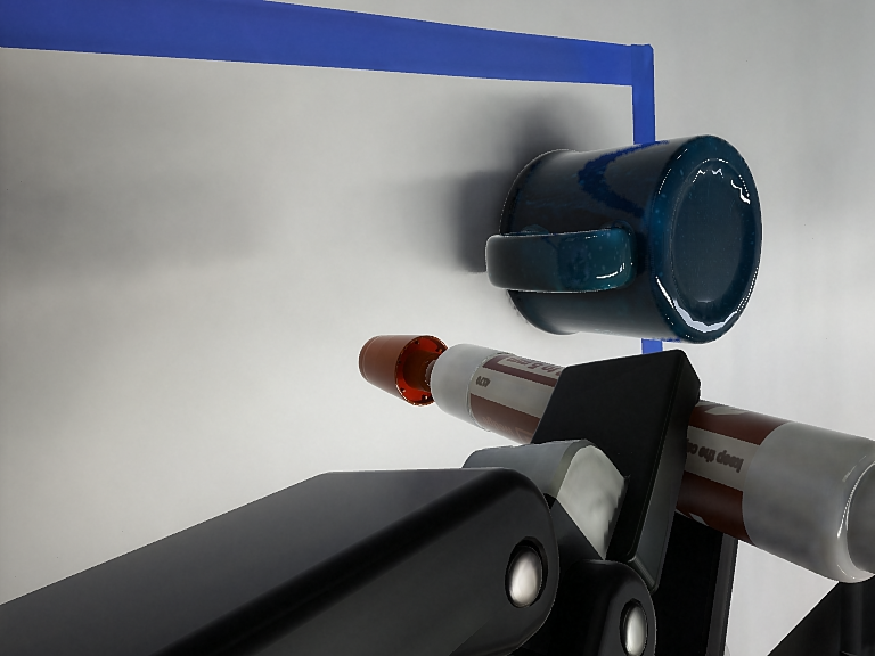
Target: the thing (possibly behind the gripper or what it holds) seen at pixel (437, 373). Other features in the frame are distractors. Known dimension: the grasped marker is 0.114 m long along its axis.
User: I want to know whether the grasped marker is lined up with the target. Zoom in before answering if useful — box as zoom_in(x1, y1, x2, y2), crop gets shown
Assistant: zoom_in(370, 270, 590, 490)
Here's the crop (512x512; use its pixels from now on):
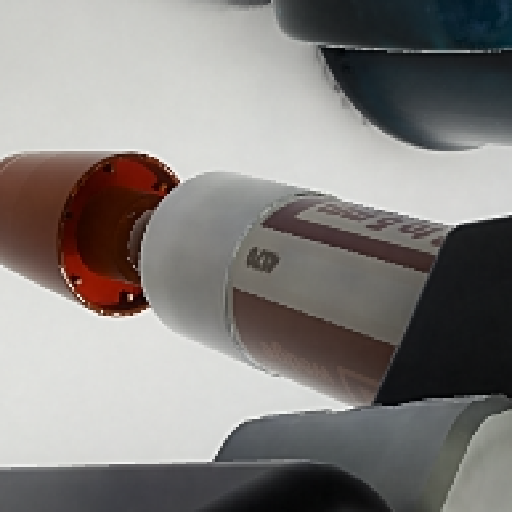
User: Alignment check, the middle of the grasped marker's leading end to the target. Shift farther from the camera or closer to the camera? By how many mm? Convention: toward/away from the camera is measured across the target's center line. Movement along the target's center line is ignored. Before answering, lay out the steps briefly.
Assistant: Leading end at (213, 255), target at (156, 241)
Gap along the axis ≈ 10.3 mm
Pushed straight on, it lands at (154, 241)
Its miss has a component of 2.5 px closer to the camera
Scale that way ≈ 7.12 px/mm
Offset = 2.5 / 7.12 = 0.4 mm
Answer: Farther, 0.4 mm
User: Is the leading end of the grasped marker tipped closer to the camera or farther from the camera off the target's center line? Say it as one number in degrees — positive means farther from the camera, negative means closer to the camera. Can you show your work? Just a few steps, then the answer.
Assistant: If it were straight, the grasped marker would be seen about 41° from end-on
It's seen about 33° from end-on
Its rear end leans 41 - 33 = 8° closer to the camera, so its leading end points farther from the camera
Answer: +8
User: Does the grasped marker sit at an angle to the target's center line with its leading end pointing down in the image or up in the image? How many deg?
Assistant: Up, 3°
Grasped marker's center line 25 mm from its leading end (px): (359, 303)
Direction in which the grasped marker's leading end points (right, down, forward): [-0.49, -0.10, 0.87]
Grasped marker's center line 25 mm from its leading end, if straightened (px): (387, 296)
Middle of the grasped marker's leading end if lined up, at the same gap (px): (215, 255)
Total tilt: 8°
